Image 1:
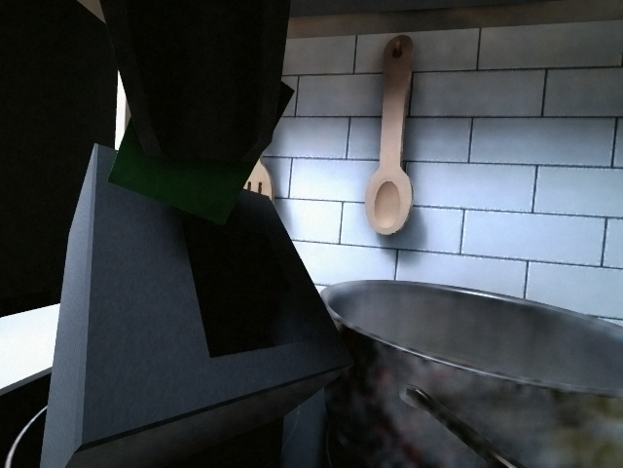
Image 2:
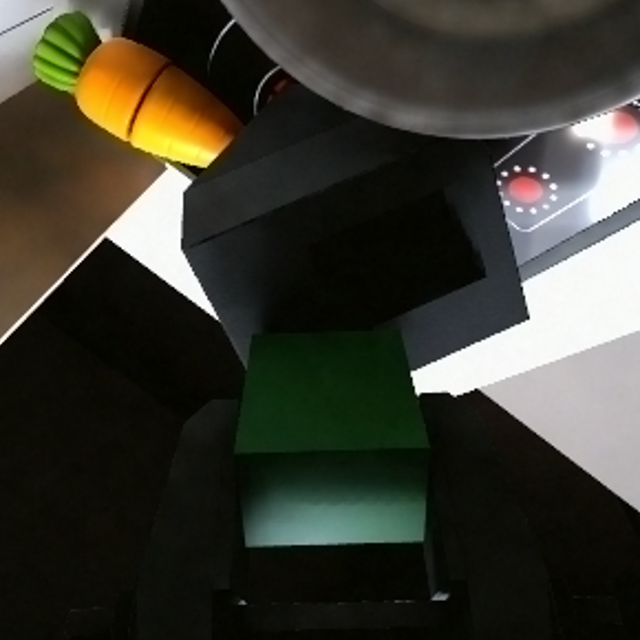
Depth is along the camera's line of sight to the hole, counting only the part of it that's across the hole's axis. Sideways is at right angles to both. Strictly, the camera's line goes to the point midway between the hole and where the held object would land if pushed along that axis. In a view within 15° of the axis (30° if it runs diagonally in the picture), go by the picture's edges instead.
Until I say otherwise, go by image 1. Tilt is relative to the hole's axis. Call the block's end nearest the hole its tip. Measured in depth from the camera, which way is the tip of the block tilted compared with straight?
Toward the camera
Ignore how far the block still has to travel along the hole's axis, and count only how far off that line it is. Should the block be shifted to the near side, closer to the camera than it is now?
Yes
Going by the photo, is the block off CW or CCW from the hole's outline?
It's off 18.2° CW.
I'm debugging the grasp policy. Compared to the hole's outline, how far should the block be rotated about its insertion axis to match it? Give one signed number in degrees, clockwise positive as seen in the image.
-18.2°
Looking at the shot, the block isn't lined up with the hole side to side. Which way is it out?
Left
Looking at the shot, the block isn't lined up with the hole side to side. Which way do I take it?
Right
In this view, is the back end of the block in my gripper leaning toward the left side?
Yes
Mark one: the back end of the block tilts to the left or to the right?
left
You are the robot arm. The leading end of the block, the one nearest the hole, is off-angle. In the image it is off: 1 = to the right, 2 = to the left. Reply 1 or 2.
1
